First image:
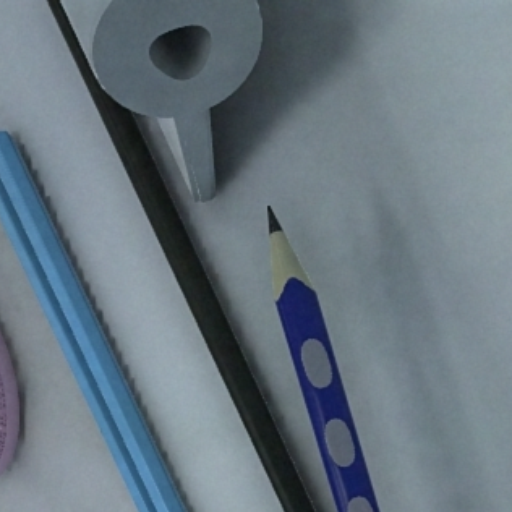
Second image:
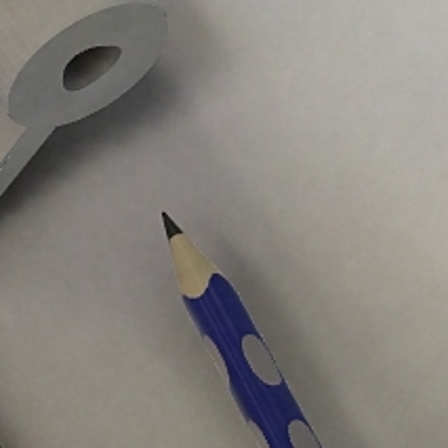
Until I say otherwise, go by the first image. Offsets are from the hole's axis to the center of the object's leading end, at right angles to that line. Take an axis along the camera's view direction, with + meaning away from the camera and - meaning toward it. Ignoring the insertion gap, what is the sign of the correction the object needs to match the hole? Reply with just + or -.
-

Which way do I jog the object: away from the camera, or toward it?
toward

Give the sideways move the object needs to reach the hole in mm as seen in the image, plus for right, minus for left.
-2.6 mm

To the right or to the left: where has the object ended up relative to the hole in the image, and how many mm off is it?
To the right, 2.6 mm

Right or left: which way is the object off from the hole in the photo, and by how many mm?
Right, 2.6 mm

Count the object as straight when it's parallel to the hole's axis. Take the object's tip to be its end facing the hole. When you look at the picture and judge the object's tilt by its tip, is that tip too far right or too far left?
The tip is too far right.
